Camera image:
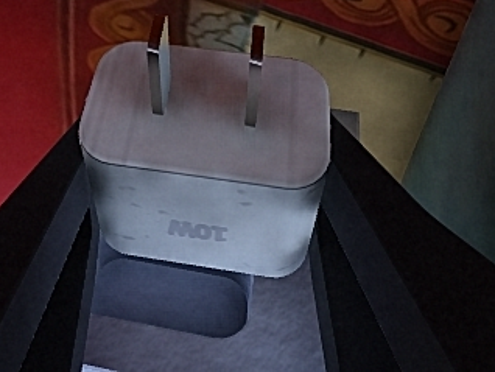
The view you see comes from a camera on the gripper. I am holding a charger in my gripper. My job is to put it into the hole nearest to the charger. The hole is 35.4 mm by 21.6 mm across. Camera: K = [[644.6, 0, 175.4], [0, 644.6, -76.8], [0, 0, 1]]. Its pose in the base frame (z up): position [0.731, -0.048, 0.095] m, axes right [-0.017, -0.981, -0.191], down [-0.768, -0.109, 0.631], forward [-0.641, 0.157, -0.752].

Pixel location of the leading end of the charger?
[205, 205]
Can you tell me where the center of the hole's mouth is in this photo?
[162, 264]
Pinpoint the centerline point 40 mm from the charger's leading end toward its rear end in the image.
[206, 64]
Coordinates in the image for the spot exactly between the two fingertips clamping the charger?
[201, 139]
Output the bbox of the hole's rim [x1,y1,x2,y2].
[67, 201, 254, 338]
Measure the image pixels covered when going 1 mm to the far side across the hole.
5.3
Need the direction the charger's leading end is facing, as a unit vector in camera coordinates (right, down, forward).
[0.03, 0.75, 0.66]
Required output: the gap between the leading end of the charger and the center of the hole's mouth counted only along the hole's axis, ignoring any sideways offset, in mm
23.4 mm
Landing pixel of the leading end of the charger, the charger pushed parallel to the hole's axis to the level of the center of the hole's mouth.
[203, 263]
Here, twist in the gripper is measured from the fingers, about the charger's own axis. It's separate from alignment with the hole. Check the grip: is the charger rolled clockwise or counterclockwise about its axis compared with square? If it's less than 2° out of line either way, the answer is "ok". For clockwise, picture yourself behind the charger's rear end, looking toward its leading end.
Clockwise
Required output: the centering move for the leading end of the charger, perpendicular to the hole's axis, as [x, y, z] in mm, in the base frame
[0.0, 8.0, 1.6]
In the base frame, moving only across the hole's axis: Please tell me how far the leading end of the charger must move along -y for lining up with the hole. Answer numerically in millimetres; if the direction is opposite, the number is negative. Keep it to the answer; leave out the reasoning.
-8.0
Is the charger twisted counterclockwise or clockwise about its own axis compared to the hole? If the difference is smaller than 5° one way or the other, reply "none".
none
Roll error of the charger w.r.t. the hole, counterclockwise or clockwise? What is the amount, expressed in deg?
Counterclockwise, 1°
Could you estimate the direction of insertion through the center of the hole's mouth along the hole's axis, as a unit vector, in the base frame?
[-1.00, 0.00, 0.00]
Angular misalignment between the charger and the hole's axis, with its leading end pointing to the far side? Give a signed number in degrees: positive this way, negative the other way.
1
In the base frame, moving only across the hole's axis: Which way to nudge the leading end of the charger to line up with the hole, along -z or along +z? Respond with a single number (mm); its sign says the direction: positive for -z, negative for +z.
-1.6
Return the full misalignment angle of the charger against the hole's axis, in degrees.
1°
